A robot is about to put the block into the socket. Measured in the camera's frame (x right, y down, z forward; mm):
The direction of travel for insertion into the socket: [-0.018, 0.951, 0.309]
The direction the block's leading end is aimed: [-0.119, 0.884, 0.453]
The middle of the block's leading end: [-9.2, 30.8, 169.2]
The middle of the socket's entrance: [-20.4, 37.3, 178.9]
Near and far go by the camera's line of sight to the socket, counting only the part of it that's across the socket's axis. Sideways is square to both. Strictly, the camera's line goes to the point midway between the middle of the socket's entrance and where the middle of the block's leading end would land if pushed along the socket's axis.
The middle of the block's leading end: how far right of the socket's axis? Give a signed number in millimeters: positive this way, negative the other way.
10.4
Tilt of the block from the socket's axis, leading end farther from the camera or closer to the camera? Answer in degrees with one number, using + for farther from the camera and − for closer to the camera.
9.6
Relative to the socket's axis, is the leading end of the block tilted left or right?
Left
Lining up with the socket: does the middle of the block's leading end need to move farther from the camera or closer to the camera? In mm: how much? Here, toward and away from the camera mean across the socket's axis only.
Farther, 8.1 mm
